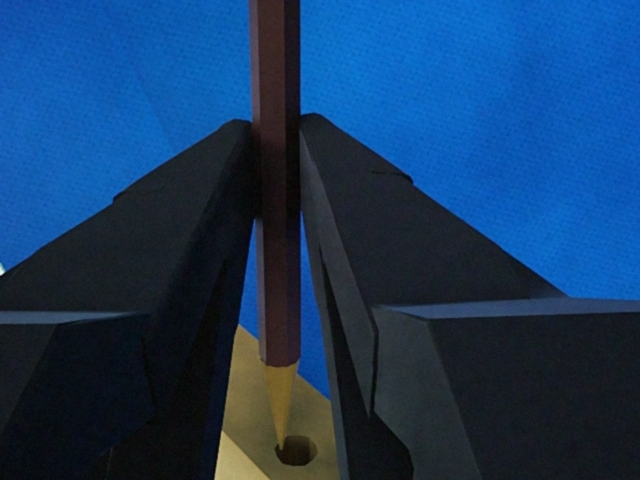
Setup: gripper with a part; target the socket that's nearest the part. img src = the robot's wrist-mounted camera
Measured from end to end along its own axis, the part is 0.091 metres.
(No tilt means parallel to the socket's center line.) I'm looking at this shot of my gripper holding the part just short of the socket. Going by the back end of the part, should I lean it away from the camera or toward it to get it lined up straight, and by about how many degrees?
Toward the camera, 5.0°

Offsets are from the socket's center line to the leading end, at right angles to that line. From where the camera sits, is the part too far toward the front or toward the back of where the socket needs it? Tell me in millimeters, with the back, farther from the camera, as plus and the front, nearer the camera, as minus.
-2.3 mm

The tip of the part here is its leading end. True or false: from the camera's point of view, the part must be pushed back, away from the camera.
True

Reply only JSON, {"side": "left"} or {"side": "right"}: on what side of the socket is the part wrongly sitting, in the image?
{"side": "left"}

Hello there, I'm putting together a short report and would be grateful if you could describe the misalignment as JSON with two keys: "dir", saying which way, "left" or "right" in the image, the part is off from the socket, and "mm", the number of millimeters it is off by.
{"dir": "left", "mm": 2.7}

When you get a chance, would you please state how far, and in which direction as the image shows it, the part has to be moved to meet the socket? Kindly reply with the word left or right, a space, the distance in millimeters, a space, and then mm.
right 2.7 mm
